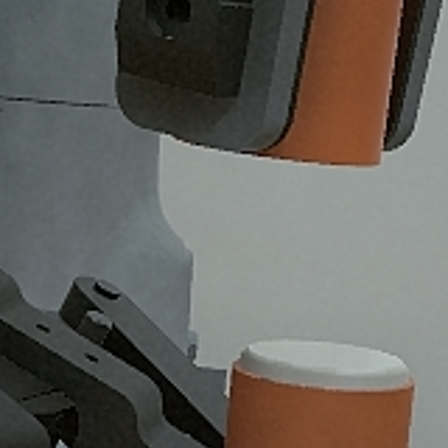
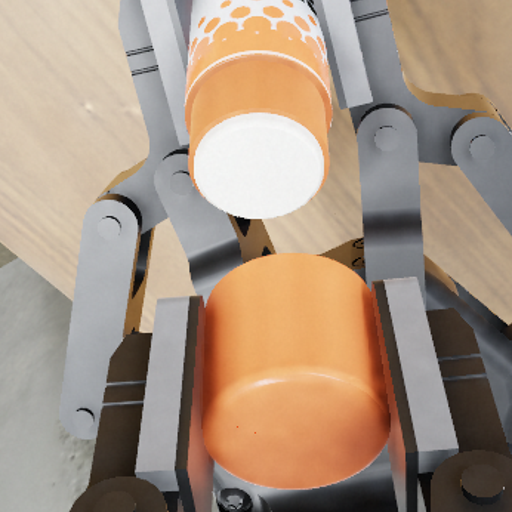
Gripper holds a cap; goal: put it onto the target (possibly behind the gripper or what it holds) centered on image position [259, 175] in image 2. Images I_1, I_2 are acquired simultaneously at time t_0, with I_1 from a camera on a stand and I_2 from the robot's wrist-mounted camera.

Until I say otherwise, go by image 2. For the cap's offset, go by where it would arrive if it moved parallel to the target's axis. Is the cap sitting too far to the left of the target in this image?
No
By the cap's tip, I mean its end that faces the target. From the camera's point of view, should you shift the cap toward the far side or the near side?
The near side
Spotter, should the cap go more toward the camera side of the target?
Yes
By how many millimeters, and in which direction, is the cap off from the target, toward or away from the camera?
7.8 mm away from the camera
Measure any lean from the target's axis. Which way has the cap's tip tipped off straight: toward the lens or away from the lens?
Away from the lens, by 3°.
